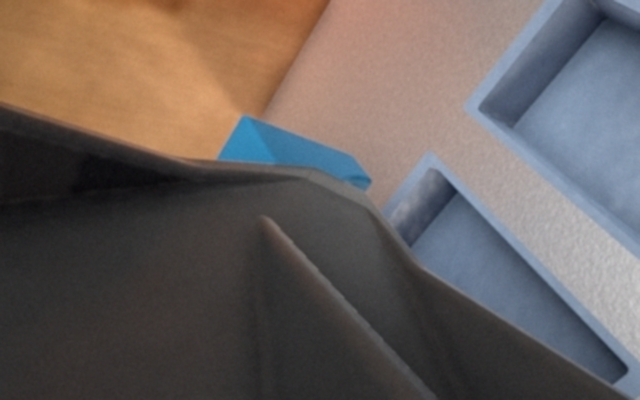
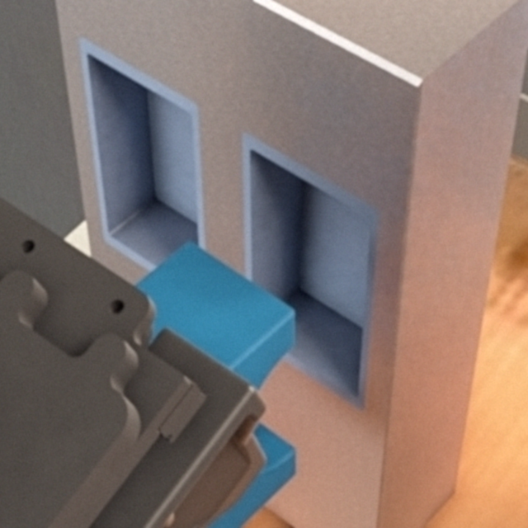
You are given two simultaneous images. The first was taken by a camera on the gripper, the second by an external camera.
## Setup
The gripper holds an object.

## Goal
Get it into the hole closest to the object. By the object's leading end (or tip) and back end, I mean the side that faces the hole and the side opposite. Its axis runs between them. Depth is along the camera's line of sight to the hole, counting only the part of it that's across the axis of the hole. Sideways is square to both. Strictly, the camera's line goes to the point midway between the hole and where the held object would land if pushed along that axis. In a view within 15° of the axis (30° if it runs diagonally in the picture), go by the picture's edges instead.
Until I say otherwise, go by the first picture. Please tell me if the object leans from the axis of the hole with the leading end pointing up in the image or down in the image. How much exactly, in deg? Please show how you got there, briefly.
Leading end at (376, 294)
10 mm back along its center line: (342, 290)
If it were straight, that would be at (342, 292)
The difference has a component of 1.7 px up in the image
At about 5.33 px/mm, that's 1.7 / 5.33 = 0.3 mm
Its back end leans asin(0.3 / 10) = 2° that way, so its leading end points down in the image
So: 2 degrees down

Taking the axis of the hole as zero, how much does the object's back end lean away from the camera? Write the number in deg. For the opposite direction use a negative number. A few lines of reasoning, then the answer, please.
Leading end at (376, 294)
10 mm back along its center line: (342, 290)
If it were straight, that would be at (342, 292)
The difference has a component of 0.1 px away from the camera
At about 3.75 px/mm, that's 0.1 / 3.75 = 0.0 mm
Its back end leans asin(0.0 / 10) = 0° that way
So: 0

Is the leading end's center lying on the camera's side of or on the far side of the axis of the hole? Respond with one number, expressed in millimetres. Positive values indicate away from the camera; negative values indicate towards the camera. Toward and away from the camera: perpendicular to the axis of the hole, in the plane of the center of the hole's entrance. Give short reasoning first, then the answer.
The first picture: leading end at (376, 294), hole at (464, 299)
The second picture: leading end at (245, 362), hole at (306, 279)
Let g be the gap along the axis, d the offset away from the first picture's camera, and s the offset downward in the first picture
s ≈ 0.2 mm
In the first picture it looks 17.2 mm out along the axis: 0.52 g + 0.86 d = 17.2
In the second picture it looks 22.1 mm out along the axis: 0.85 g + 0.14 d - 0.5 s = 22.1
Solving: g = 25.3 mm, d = 4.7 mm
So: 4.7
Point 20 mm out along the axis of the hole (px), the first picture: (411, 295)
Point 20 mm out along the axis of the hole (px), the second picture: (248, 330)
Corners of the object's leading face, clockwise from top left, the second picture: (188, 239), (296, 311), (298, 474), (203, 404)
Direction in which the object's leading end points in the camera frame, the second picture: [0.67, -0.57, 0.48]
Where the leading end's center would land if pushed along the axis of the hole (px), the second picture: (318, 296)
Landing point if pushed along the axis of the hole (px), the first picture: (446, 299)
